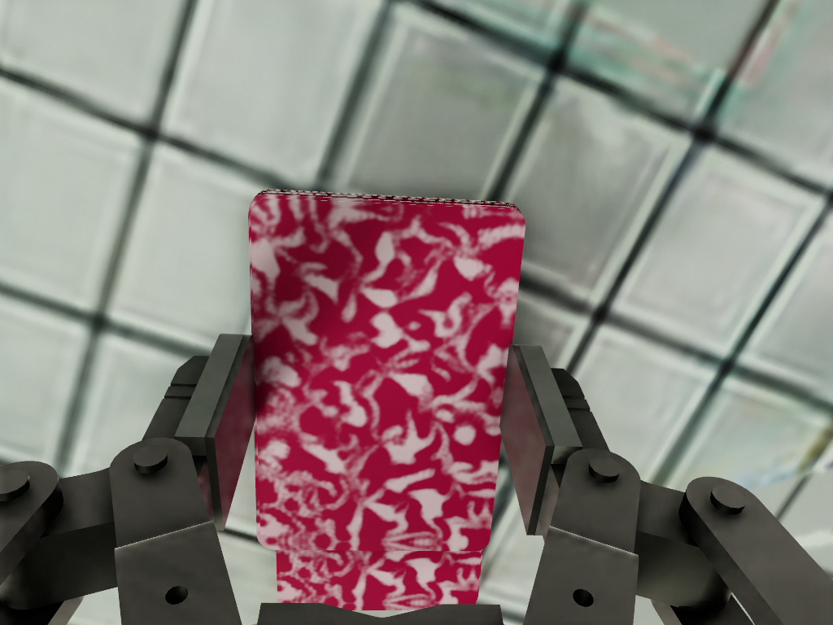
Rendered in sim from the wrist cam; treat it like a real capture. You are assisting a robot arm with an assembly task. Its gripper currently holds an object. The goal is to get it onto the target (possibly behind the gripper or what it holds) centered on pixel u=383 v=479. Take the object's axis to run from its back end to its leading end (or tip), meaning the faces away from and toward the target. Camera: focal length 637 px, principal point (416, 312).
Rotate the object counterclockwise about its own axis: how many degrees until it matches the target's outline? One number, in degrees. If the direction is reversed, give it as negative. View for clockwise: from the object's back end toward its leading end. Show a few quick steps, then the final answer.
Across its leading end, its midline runs from (256, 378) to (501, 386)
Matched to the target, that would run from (256, 380) to (501, 385)
So it's rolled about 1° clockwise
Answer: 1
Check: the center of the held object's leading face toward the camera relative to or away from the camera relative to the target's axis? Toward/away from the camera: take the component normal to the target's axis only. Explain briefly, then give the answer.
Leading end at (380, 382), target at (383, 479)
Gap along the axis ≈ 9.7 mm
Pushed straight on, it lands at (380, 366)
Its miss has a component of 113.4 px toward the camera
Scale that way ≈ 3.43 px/mm
Offset = 113.4 / 3.43 = 33.1 mm
Answer: toward
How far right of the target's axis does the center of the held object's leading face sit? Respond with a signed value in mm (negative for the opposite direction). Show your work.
Leading end at (380, 382), target at (383, 479)
Gap along the axis ≈ 9.7 mm
Pushed straight on, it lands at (380, 366)
Its miss has a component of 1.1 px left
Scale that way ≈ 3.88 px/mm
Offset = 1.1 / 3.88 = 0.3 mm
Answer: -0.3
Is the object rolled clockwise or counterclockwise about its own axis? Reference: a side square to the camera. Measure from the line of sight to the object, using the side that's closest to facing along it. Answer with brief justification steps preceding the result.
Across its leading end, its midline runs from (256, 378) to (501, 386)
Square to the camera, that would run from (257, 384) to (501, 381)
So it's rolled about 3° clockwise
Answer: clockwise
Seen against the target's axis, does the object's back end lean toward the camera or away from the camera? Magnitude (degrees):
0°
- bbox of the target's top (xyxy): [268, 320, 507, 611]
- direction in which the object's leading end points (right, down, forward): [-0.06, -0.34, 0.94]
